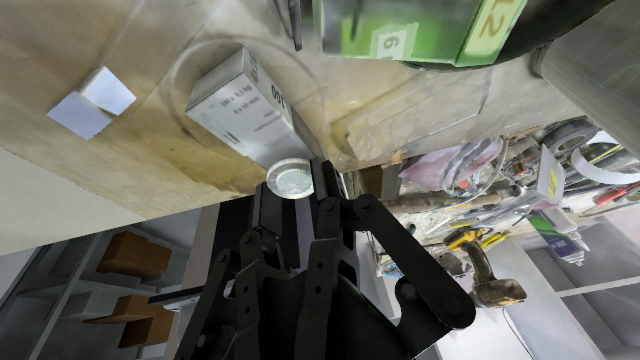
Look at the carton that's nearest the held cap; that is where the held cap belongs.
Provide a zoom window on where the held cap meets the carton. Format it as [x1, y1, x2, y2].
[190, 80, 380, 270]
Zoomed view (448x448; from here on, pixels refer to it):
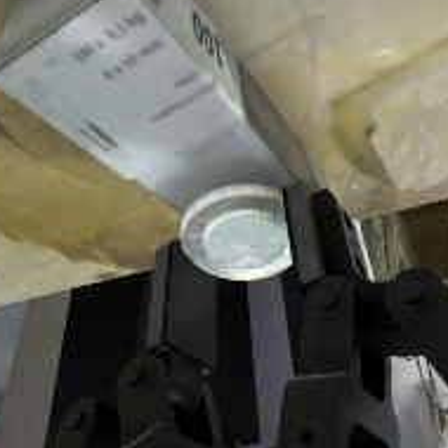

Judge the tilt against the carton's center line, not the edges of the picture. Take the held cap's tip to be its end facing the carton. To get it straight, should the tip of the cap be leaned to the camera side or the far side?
Lean it 4.7° to the camera side.

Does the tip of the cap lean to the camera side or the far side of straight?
It leans to the far side, by 4.7°.

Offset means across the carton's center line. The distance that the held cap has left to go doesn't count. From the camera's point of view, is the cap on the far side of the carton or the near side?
The far side

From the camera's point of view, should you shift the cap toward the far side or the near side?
The near side

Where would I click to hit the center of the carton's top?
(245, 204)

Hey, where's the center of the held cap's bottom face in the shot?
(245, 229)

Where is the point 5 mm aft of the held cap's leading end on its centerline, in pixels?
(246, 241)

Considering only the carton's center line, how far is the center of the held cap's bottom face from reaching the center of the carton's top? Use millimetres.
7.2 mm

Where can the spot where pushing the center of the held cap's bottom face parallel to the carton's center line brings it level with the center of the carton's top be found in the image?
(244, 212)
